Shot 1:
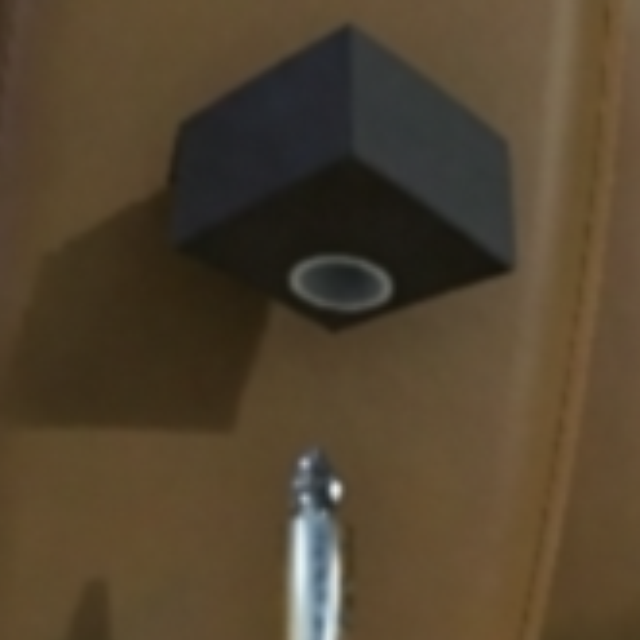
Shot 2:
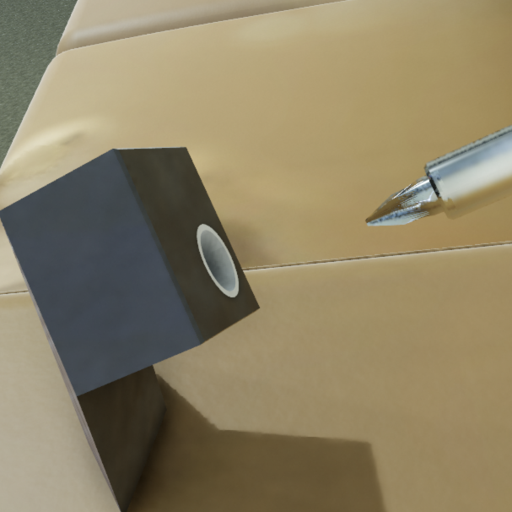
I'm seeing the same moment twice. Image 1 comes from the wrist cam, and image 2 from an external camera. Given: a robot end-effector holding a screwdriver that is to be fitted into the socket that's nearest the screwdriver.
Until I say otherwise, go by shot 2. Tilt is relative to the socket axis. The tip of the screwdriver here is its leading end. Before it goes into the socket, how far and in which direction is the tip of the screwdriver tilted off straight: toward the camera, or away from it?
5.2° toward the camera
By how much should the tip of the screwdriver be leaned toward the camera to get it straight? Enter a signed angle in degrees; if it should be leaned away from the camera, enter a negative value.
-5.2°
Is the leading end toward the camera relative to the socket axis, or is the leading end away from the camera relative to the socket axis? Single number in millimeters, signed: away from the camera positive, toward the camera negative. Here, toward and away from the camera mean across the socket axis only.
0.4
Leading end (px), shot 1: (314, 446)
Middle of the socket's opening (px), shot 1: (341, 283)
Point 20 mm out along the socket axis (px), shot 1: (337, 408)
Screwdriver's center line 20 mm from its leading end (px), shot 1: (315, 591)
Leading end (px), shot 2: (366, 222)
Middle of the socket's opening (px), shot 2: (218, 260)
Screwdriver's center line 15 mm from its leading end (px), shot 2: (461, 181)
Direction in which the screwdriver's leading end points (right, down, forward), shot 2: [-0.85, 0.41, 0.33]
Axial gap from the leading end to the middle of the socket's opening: 24.4 mm
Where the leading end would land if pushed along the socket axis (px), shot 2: (229, 283)
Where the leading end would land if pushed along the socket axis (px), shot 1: (320, 294)
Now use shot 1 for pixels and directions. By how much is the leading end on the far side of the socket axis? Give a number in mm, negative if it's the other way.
3.3
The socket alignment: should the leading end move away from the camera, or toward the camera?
Toward
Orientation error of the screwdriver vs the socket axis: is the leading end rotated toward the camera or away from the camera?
Toward
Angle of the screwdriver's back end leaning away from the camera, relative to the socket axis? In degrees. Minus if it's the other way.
4.0
